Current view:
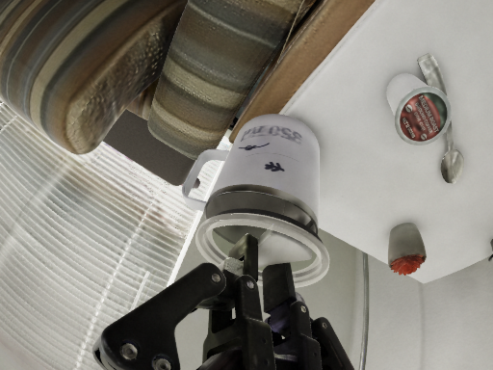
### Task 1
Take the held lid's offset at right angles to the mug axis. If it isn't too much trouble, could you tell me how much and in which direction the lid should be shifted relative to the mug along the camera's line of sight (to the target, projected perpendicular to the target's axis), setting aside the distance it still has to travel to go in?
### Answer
7.8 mm away from the camera

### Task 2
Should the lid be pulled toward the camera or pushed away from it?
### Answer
pushed

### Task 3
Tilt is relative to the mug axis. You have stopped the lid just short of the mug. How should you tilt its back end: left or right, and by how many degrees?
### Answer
Right, 2°

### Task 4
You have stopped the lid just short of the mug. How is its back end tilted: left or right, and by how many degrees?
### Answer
Left, 2°

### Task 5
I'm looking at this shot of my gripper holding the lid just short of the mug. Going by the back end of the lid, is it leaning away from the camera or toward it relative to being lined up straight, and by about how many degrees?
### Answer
Toward the camera, 5°

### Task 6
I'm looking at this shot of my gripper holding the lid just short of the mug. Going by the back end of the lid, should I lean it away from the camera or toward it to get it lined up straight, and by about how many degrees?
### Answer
Away from the camera, 5°

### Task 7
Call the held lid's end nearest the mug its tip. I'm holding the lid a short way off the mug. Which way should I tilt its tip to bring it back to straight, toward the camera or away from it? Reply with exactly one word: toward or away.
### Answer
toward

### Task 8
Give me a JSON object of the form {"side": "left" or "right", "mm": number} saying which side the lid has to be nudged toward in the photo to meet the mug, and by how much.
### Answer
{"side": "left", "mm": 5.9}

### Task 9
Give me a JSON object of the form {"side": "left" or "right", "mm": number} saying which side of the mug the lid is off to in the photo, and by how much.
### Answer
{"side": "right", "mm": 5.9}
